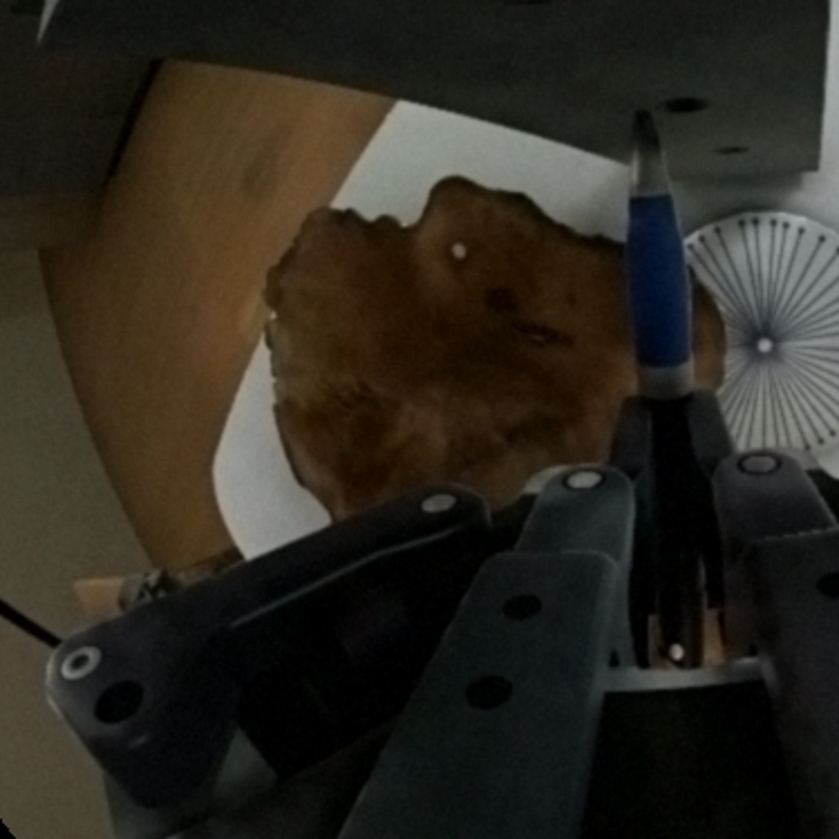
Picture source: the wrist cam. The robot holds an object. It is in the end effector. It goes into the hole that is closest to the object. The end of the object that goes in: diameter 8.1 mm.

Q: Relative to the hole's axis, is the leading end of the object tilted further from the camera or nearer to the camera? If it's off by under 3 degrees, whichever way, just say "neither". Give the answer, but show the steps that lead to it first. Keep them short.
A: If it were straight, the object would be seen about 76° from end-on
It's seen about 83° from end-on
Its rear end leans 83 - 76 = 7° further from the camera, so its leading end points nearer to the camera
=> Nearer
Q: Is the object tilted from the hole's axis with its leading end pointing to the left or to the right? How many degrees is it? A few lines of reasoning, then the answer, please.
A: Leading end at [642, 111]
50 mm back along its center line: [665, 383]
If it were straight, that would be at [662, 393]
The difference has a component of 2.3 px to the right
At about 5.42 px/mm, that's 2.3 / 5.42 = 0.4 mm
Its rear end leans asin(0.4 / 50) = 0° that way
=> 0 degrees
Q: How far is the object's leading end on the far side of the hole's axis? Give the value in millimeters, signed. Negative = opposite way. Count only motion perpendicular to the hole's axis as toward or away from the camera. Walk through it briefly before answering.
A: Leading end at [642, 111], hole at [685, 105]
Gap along the axis ≈ 1.4 mm
Pushed straight in, it lands at [642, 103]
Its miss has a component of 5.5 px nearer to the camera
Scale that way ≈ 1.39 px/mm
Offset = 5.5 / 1.39 = 4.0 mm
=> -4.0
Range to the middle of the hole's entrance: 10.0 cm
